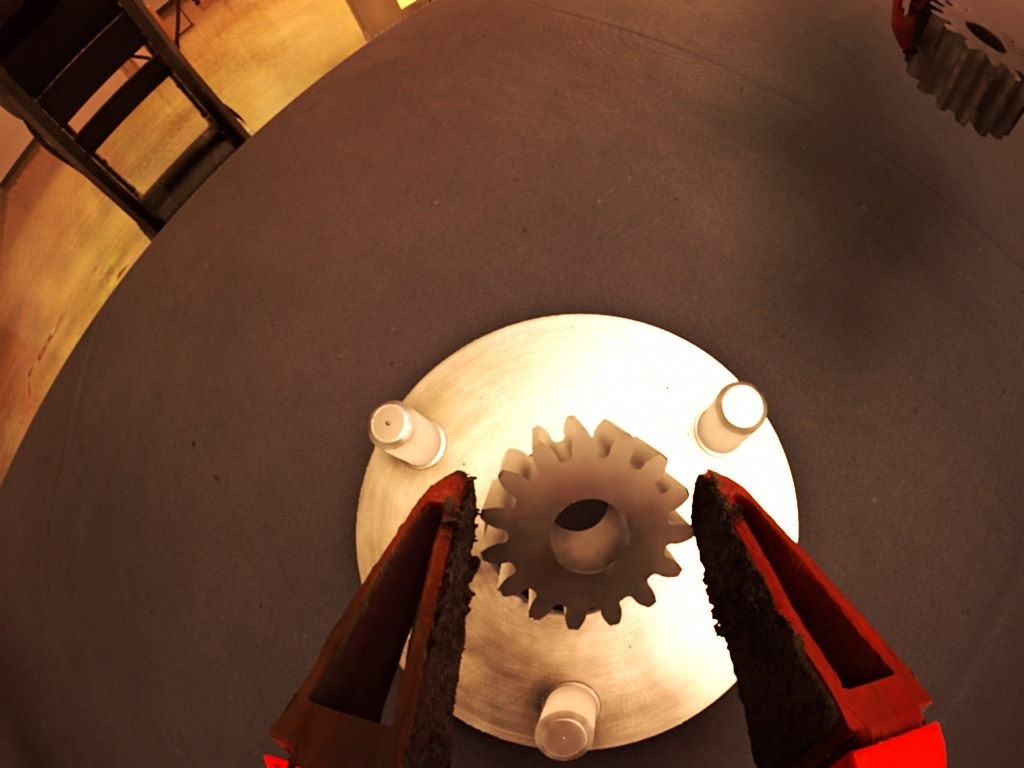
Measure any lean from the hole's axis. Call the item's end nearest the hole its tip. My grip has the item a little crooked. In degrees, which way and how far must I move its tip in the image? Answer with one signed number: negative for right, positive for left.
-8°
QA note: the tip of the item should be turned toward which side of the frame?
Right
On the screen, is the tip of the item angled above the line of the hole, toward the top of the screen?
Yes
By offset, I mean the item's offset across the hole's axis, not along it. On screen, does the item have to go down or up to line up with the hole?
Down
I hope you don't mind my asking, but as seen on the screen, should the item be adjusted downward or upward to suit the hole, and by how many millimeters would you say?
Downward, 5.8 mm
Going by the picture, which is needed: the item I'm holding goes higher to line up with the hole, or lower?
lower
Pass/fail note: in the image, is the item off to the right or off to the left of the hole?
Off to the right
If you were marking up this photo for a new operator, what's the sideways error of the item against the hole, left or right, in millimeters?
Right, 3.4 mm
